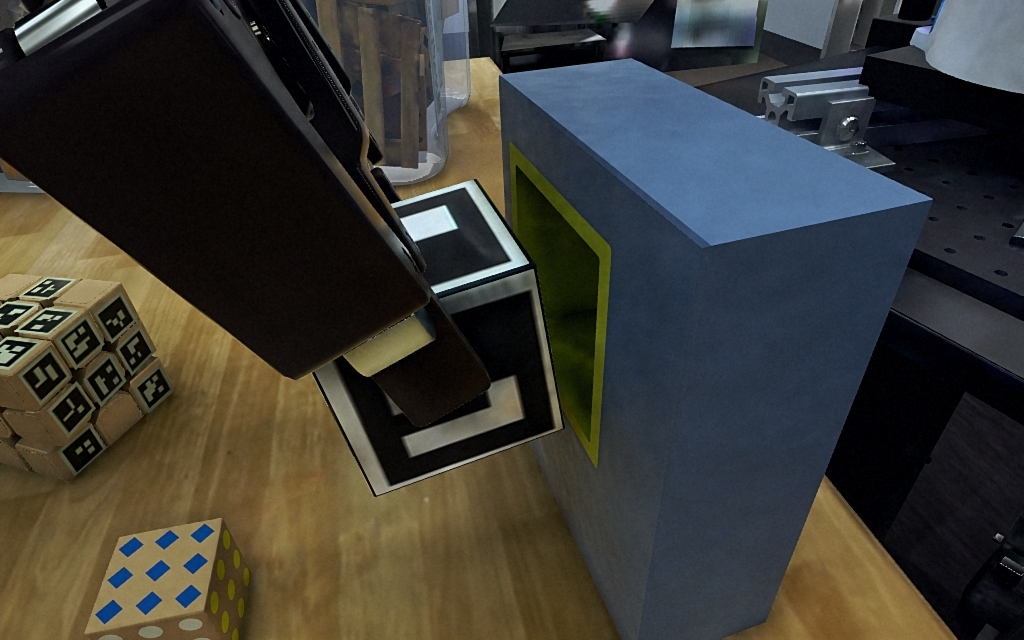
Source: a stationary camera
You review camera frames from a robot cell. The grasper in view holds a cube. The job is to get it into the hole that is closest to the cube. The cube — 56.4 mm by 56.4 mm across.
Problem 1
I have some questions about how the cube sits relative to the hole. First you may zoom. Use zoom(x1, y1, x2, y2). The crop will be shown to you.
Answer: zoom(310, 60, 790, 540)
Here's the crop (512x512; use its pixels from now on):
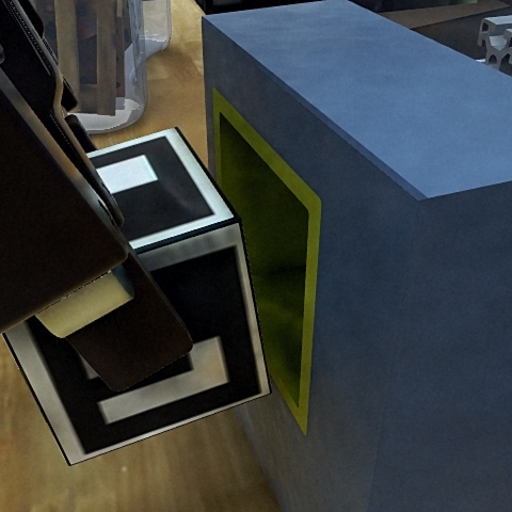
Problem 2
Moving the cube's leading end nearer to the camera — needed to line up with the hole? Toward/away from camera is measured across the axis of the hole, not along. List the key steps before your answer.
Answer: Leading end at (224, 255), hole at (257, 255)
Gap along the axis ≈ 6.9 mm
Pushed straight in, it lands at (247, 250)
Its miss has a component of 8.5 px further from the camera
Scale that way ≈ 1.07 px/mm
Offset = 8.5 / 1.07 = 7.9 mm
=> Yes
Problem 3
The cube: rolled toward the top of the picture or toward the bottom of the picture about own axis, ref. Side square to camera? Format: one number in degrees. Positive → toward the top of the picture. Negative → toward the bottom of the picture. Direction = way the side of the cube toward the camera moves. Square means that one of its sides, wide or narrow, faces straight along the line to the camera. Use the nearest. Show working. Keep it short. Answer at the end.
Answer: Across its leading end, its midline runs from (205, 164) to (239, 330)
Square to the camera, that would run from (192, 157) to (256, 352)
So it's rolled about 35° toward the bottom of the picture
=> -35
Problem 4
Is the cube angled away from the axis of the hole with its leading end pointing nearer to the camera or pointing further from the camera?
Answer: Nearer
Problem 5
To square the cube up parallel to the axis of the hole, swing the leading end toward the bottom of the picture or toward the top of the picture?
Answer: Down
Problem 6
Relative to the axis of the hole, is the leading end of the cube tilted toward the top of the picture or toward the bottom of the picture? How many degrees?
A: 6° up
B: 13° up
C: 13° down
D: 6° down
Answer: A
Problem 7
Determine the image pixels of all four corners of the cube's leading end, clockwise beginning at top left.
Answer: (177, 124), (242, 217), (273, 394), (212, 280)
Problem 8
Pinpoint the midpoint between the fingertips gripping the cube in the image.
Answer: (136, 297)
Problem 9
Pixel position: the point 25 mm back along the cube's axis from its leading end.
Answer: (137, 283)
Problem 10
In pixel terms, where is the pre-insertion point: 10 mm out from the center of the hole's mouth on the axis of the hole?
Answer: (221, 262)
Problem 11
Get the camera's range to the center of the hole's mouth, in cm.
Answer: 17.3 cm
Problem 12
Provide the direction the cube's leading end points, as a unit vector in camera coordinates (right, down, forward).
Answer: [0.94, -0.31, 0.14]
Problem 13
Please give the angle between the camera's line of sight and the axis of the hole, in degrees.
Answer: 73°
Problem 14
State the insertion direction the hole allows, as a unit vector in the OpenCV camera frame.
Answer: [0.95, -0.21, 0.23]
